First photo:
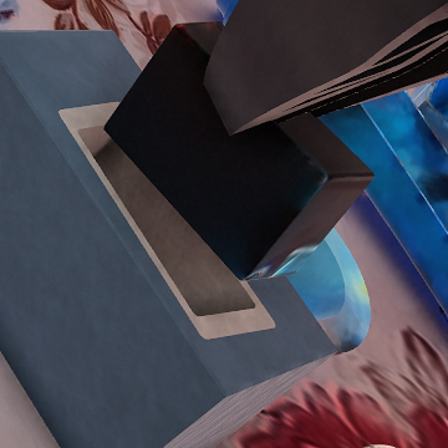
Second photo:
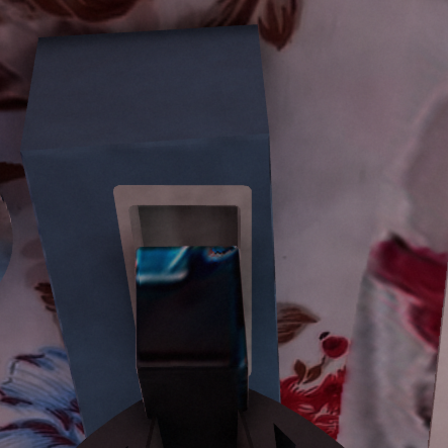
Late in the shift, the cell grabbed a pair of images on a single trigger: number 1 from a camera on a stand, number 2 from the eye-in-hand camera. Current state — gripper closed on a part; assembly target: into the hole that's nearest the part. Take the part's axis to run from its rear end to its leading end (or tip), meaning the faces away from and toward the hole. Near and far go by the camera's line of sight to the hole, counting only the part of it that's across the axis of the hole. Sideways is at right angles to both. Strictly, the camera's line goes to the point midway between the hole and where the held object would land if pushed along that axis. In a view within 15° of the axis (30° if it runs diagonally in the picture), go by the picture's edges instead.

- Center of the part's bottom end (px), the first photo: (193, 201)
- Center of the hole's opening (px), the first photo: (163, 218)
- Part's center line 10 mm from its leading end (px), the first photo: (223, 162)
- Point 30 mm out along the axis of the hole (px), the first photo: (270, 119)
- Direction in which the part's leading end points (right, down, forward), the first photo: [-0.53, 0.72, 0.45]
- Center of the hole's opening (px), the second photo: (193, 290)
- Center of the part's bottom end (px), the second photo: (195, 311)
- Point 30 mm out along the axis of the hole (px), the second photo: (195, 406)
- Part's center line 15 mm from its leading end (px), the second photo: (198, 377)
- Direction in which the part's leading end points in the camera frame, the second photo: [-0.05, -0.78, 0.62]
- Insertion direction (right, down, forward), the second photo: [-0.03, -0.67, 0.74]
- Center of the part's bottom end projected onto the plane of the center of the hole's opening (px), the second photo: (194, 283)
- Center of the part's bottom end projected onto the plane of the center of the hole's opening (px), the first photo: (167, 225)

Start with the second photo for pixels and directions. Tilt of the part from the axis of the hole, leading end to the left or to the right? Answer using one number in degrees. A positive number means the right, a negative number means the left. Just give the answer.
-1

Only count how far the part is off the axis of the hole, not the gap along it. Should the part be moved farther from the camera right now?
Yes

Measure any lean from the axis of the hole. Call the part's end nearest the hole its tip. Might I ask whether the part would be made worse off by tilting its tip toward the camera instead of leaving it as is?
Yes

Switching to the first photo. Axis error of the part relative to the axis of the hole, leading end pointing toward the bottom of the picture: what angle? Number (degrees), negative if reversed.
9
